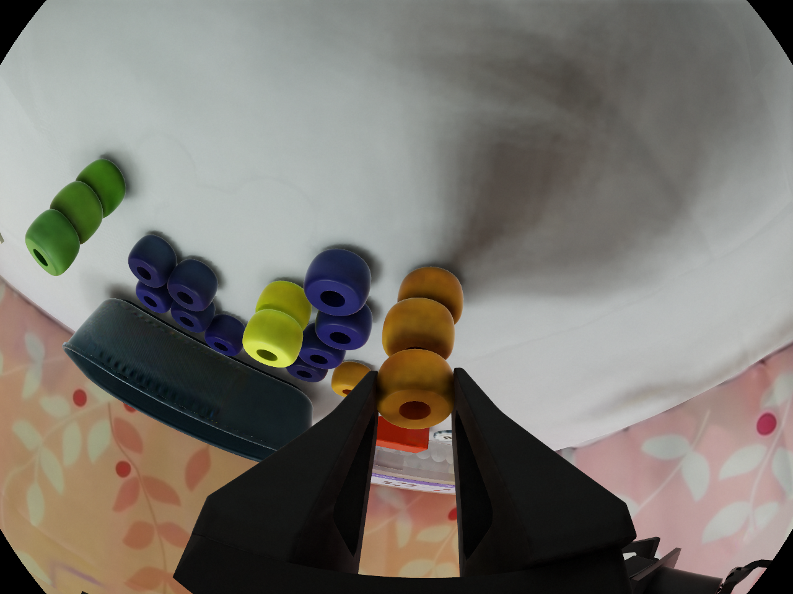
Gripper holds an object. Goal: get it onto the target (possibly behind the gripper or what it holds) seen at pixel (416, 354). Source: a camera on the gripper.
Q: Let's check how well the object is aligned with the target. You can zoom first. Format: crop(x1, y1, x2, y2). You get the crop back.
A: crop(360, 320, 480, 440)
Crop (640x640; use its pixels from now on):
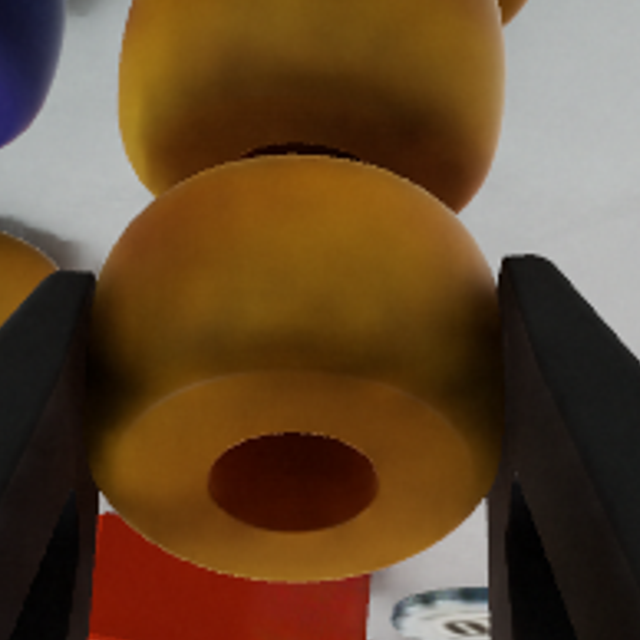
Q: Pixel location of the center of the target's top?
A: x=303, y=183
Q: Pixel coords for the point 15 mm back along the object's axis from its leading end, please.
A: x=293, y=442
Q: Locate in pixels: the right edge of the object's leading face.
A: x=478, y=281
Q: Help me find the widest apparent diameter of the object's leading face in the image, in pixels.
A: 365 px
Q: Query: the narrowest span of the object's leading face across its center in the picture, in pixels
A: 249 px
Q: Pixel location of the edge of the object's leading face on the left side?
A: x=113, y=264
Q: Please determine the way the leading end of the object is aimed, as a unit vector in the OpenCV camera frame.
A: [0.06, -0.55, 0.84]
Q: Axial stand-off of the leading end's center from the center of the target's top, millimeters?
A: 6.3 mm
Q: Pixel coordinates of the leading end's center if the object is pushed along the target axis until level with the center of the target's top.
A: x=303, y=198
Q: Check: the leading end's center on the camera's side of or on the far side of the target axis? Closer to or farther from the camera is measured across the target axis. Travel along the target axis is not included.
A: Far side
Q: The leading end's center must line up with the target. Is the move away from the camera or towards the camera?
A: Towards
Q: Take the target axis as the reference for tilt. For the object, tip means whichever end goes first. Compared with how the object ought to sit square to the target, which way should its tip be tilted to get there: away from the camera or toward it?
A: Toward it
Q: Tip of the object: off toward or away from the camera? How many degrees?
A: Away, 17°
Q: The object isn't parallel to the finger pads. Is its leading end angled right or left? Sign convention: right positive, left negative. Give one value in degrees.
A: 0
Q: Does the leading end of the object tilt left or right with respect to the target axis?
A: Left
